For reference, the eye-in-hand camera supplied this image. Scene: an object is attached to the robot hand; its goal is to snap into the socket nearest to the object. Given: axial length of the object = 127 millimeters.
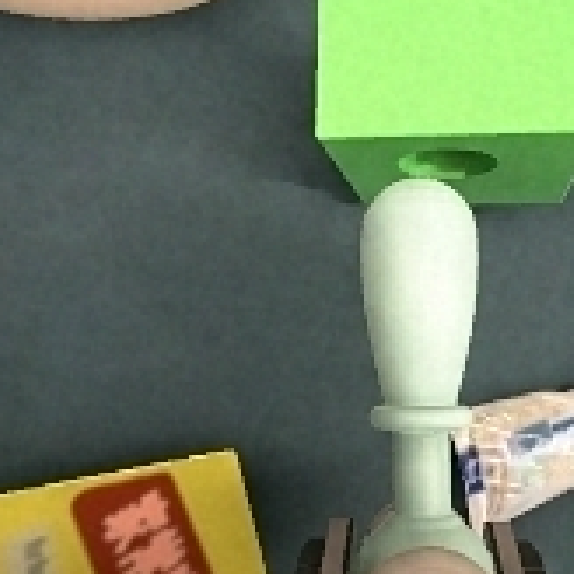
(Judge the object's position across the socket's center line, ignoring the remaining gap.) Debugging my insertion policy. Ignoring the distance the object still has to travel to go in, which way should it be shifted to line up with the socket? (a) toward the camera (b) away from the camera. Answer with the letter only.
b
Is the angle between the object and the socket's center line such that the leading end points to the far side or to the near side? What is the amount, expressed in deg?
1° to the far side
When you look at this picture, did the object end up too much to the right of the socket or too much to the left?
left
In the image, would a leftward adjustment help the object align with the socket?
No
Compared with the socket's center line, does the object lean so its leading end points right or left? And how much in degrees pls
1° left
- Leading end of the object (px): (418, 179)
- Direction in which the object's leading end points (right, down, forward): [-0.01, -0.99, 0.14]
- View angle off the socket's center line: 73°
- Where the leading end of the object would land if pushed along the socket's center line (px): (419, 131)
